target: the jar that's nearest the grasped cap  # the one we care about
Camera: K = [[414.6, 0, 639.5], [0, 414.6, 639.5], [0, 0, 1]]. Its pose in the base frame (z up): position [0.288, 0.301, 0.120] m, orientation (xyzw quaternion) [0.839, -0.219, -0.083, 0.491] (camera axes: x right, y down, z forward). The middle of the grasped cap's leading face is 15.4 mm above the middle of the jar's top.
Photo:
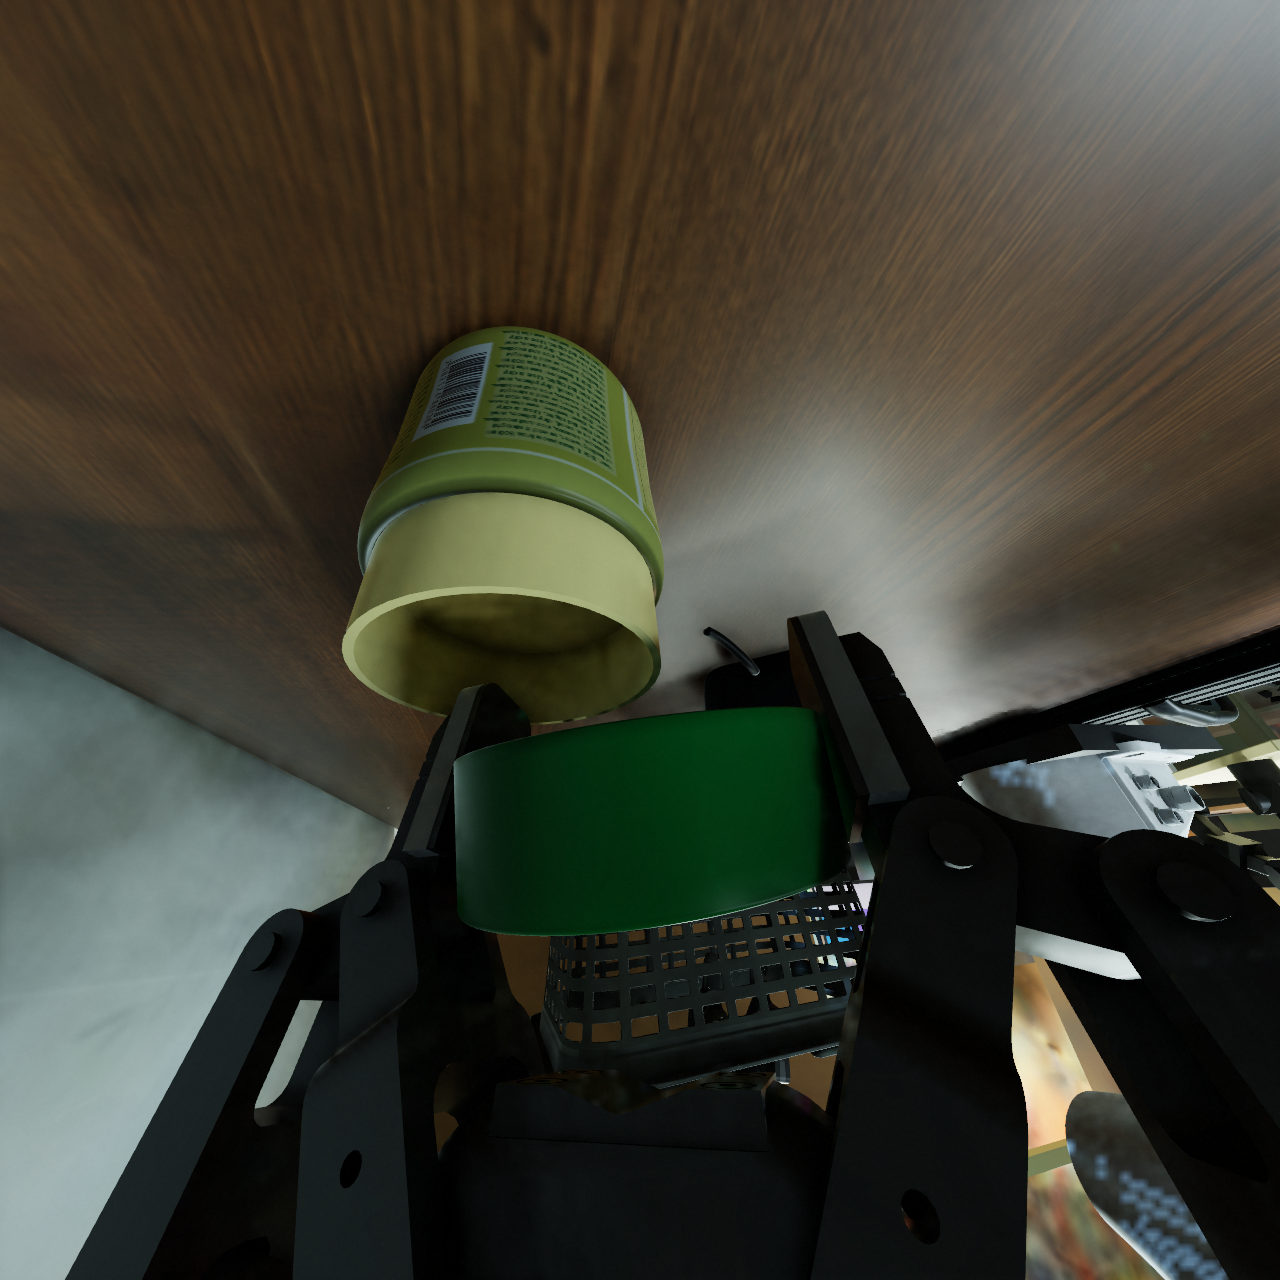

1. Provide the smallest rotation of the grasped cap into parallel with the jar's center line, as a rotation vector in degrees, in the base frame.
[-11, 2, 0]
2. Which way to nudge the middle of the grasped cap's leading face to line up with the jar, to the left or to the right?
Left
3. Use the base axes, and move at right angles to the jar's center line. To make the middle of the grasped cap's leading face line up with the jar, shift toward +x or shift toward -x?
-x
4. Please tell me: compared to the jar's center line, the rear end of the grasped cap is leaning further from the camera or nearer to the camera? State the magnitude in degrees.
10° further
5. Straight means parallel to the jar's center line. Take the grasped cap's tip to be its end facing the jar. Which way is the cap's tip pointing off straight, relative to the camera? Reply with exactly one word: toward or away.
toward
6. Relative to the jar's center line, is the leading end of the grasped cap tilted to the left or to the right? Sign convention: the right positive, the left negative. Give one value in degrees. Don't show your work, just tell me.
-5
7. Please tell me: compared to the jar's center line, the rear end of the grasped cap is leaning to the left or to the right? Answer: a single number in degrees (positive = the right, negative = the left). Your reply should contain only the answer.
+5
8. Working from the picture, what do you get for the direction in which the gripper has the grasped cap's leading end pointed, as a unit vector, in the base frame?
[0.03, 0.19, -0.98]
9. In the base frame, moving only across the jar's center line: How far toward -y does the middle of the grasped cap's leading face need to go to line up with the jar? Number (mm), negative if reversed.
-14.4
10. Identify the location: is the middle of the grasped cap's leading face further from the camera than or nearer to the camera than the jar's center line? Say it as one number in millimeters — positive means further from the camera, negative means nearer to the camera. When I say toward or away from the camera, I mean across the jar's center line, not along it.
+0.2
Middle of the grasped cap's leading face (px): (639,744)
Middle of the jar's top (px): (515,676)
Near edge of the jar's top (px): (490,584)
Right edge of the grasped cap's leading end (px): (794,725)
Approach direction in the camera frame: [-0.08, -0.86, 0.50]
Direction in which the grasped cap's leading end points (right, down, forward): [-0.13, -0.93, 0.33]
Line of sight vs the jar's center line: 65°
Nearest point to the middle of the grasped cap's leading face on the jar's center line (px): (509,749)
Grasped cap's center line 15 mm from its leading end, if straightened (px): (645,825)
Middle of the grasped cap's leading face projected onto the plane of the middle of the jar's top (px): (634,675)
